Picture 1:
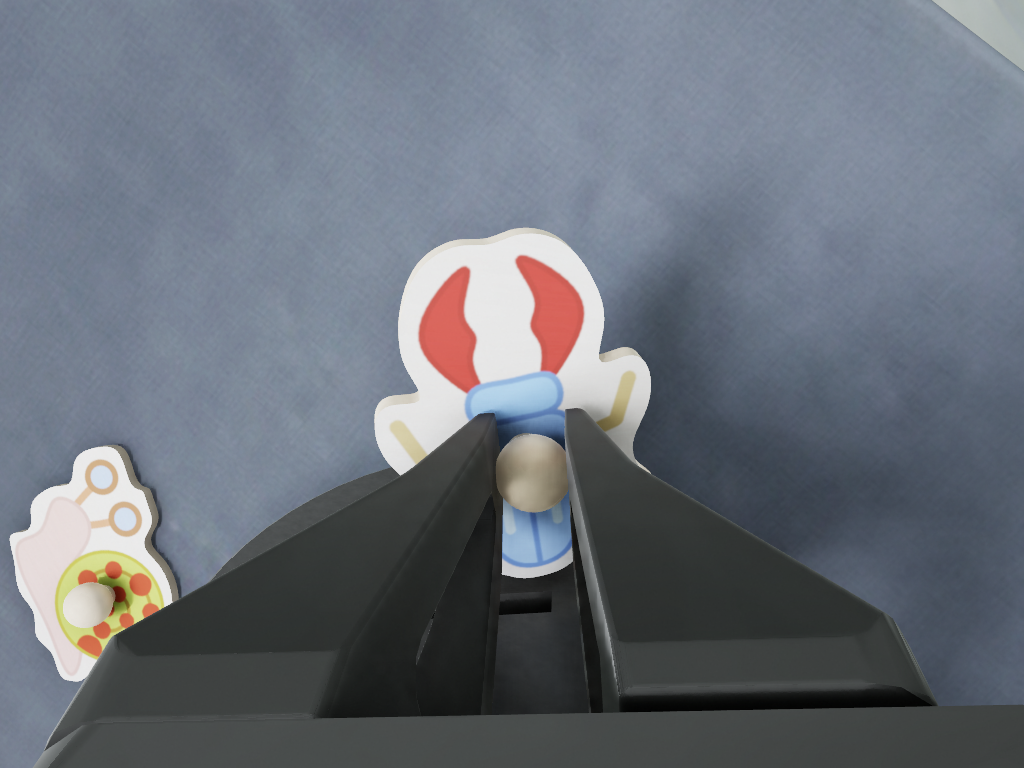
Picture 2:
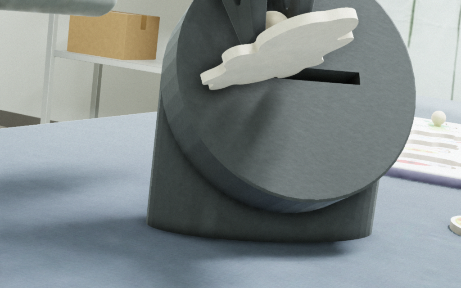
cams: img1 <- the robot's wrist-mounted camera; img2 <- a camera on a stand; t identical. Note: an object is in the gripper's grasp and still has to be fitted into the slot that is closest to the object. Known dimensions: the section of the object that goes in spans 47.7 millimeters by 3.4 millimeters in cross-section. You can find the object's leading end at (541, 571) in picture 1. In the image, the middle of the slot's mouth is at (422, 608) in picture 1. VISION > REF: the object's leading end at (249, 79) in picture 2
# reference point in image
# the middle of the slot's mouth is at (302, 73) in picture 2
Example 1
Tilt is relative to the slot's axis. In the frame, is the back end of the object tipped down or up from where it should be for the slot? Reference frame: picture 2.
down

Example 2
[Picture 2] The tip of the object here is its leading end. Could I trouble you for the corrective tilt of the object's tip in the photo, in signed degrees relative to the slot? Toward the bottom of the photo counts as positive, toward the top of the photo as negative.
+2°

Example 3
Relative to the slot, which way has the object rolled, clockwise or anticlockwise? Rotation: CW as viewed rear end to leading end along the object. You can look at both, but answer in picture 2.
Anticlockwise

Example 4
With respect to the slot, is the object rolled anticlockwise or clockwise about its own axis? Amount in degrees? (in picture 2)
14° anticlockwise

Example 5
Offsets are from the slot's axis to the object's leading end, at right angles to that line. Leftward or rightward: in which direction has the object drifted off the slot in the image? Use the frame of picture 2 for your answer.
Leftward

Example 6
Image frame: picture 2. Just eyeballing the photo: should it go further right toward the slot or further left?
It should go further right.

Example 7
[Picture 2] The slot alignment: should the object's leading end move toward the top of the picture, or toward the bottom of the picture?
Up

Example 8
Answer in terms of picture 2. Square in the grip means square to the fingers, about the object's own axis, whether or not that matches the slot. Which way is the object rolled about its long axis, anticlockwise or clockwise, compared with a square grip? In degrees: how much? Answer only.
13° anticlockwise

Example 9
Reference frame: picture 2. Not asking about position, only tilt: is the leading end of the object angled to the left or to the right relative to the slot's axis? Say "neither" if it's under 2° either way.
neither

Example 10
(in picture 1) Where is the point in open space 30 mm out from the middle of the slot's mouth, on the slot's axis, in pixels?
(387, 485)

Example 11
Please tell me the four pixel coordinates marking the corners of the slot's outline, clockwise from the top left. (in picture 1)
(303, 605), (551, 590), (551, 612), (295, 626)

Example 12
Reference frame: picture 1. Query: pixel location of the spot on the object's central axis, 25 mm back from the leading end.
(523, 463)

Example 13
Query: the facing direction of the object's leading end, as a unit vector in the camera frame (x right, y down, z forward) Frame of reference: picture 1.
[0.14, 0.87, 0.46]

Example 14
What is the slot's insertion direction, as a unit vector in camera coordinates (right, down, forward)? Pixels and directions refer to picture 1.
[0.14, 0.86, 0.50]

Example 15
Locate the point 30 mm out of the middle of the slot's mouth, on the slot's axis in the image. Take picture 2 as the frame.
(337, 46)

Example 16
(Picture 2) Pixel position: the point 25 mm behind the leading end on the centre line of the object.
(275, 58)

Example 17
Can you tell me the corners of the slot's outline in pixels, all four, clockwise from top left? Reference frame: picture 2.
(242, 62), (359, 72), (360, 85), (242, 75)

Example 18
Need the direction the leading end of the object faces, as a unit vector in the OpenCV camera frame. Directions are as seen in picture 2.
[-0.33, 0.22, 0.92]

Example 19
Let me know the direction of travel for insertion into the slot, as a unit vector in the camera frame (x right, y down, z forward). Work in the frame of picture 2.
[-0.33, 0.25, 0.91]

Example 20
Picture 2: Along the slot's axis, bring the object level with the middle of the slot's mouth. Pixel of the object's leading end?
(247, 81)

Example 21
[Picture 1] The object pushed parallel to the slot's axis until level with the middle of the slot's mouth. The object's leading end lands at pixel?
(542, 582)
